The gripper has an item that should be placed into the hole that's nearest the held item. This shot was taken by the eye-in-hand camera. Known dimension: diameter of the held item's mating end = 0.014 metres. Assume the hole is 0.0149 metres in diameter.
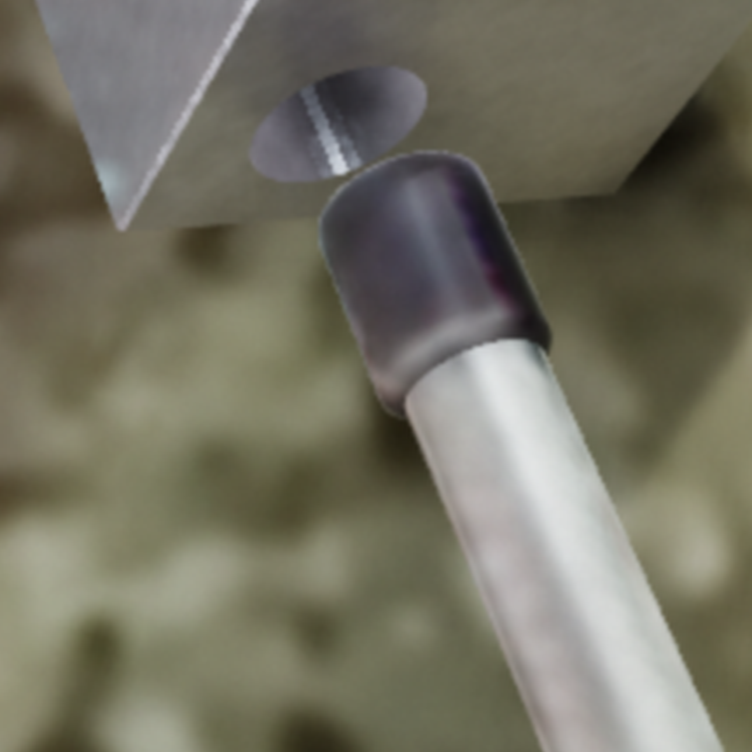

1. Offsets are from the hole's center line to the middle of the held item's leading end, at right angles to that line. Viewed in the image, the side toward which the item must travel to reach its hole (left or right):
Left
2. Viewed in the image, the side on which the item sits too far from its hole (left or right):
Right
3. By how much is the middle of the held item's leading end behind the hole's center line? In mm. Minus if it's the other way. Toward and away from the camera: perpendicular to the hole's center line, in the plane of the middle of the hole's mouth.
3.8
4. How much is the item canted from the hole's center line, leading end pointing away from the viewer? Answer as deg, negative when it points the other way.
1
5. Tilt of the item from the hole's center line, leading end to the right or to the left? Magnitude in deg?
1° right
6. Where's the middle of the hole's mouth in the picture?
[339, 125]
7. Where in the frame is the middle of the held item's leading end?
[396, 197]
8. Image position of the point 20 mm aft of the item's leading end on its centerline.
[486, 413]
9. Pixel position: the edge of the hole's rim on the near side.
[319, 80]
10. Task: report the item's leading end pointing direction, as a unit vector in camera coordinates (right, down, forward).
[-0.37, -0.75, 0.55]
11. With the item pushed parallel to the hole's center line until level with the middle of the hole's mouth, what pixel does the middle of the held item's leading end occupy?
[370, 138]
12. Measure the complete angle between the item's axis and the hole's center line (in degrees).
2
